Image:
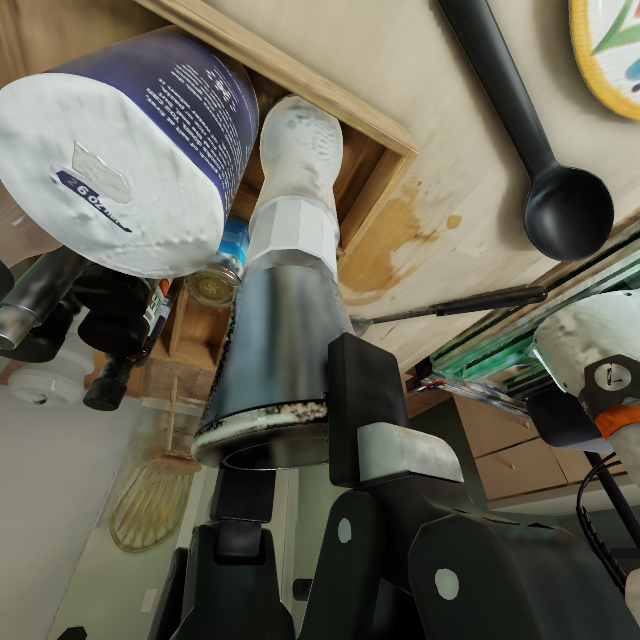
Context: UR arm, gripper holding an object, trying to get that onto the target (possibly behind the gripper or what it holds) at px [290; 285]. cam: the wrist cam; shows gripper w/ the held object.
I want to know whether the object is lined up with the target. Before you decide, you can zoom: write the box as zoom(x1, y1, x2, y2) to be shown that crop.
zoom(120, 220, 420, 520)
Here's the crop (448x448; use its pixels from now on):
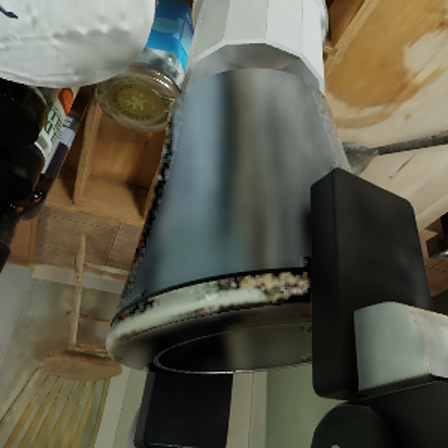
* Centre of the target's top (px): (254, 97)
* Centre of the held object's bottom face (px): (251, 125)
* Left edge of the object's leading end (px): (167, 126)
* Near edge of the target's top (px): (259, 38)
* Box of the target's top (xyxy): [183, 39, 323, 142]
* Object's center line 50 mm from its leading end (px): (263, 296)
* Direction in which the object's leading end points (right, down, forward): [-0.11, -0.82, 0.57]
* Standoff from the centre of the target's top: 5 mm
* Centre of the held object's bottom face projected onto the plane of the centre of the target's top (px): (252, 112)
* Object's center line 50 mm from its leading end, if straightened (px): (237, 290)
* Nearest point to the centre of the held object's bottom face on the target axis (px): (253, 110)
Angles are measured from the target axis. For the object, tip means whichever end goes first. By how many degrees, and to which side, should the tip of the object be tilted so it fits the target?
7° to the right
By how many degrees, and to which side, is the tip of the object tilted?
7° to the left
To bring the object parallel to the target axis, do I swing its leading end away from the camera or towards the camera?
Away
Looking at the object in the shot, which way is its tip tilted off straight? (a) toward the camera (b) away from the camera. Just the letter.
a
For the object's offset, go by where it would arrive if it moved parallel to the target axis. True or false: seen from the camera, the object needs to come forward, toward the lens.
True
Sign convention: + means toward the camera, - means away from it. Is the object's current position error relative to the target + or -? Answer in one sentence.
The error is -.
